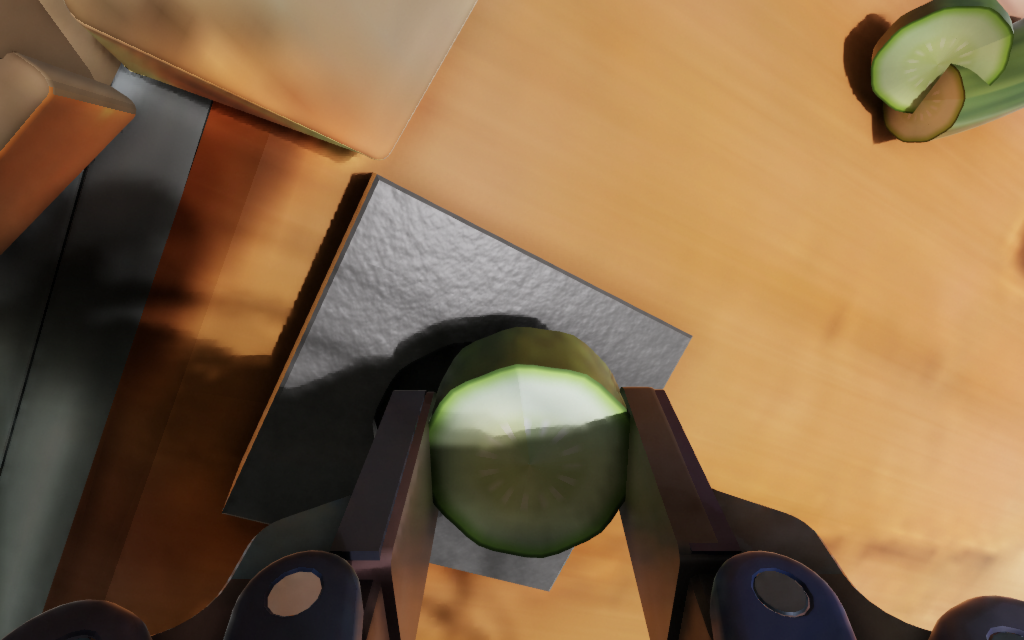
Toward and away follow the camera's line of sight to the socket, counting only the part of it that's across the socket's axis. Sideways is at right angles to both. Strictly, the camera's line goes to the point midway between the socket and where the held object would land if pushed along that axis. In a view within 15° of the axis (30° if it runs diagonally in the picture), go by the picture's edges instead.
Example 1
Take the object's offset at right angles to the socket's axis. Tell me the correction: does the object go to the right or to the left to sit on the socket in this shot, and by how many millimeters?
To the left, 12 millimeters
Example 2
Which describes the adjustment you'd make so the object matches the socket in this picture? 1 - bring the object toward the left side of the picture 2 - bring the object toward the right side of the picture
1
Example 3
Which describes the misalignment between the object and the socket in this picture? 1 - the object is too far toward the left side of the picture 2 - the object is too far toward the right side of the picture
2
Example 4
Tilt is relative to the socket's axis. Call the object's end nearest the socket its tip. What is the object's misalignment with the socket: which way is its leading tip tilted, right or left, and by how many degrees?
Right, 15 degrees
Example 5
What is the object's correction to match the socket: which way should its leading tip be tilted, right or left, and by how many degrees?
Left, 15 degrees
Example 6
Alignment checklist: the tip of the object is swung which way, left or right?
right
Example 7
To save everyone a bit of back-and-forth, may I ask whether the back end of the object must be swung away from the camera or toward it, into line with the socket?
Away
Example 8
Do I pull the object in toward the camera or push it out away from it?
Push it out away from the camera, 3 mm.
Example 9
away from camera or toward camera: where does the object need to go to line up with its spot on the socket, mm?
away from camera, 3 mm
